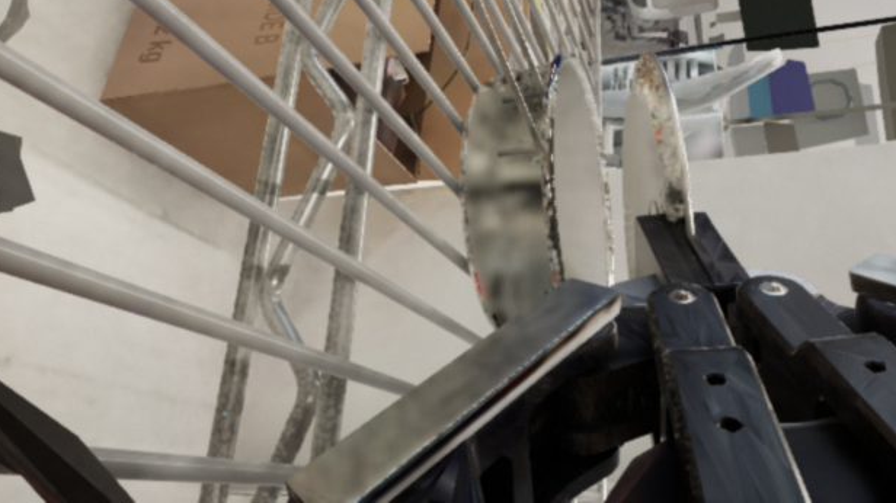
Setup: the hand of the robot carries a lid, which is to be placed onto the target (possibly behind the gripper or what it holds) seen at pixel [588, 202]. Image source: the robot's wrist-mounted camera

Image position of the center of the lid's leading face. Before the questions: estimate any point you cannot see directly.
(642, 233)
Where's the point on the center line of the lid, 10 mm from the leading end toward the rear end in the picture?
(678, 230)
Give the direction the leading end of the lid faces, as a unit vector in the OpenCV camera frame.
[-1.00, 0.06, 0.01]
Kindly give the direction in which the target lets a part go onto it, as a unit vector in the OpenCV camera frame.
[-0.96, 0.09, 0.26]
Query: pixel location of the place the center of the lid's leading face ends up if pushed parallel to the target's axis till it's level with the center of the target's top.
(570, 238)
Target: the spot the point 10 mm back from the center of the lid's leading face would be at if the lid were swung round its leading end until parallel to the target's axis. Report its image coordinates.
(678, 230)
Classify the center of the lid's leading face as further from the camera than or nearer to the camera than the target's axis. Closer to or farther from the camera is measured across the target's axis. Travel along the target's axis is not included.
nearer
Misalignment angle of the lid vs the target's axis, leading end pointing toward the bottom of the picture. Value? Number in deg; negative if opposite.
-1
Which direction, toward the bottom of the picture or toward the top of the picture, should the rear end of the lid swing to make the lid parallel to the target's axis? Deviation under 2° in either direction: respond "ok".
ok
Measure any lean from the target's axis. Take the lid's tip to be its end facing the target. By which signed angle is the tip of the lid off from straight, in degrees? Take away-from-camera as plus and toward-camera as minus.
-14°
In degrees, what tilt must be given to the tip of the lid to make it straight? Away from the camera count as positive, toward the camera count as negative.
+14°
